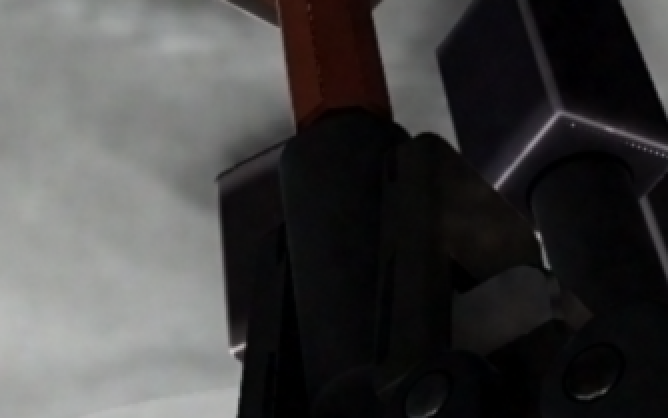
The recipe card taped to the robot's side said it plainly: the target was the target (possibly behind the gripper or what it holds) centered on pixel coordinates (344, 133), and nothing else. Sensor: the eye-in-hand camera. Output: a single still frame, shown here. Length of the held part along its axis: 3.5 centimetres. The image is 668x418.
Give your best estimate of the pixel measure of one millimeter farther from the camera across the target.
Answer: 5.7
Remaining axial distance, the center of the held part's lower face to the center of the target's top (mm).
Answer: 1 mm
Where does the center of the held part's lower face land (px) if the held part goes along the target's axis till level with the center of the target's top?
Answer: [345, 150]
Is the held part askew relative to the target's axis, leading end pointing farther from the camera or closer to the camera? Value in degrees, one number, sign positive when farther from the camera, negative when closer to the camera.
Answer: -3
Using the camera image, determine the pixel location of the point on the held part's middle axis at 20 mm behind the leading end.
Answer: [370, 291]
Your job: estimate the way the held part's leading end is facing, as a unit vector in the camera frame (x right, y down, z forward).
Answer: [-0.15, -0.70, 0.70]
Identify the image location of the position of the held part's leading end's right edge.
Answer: [415, 146]
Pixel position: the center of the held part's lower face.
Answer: [347, 158]
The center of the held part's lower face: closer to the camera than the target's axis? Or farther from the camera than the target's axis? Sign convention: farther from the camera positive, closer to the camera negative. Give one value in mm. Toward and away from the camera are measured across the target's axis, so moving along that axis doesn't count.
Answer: 3
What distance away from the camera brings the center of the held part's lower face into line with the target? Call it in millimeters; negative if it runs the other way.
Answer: -3
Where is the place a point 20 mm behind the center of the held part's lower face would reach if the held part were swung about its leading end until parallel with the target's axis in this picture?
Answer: [369, 286]
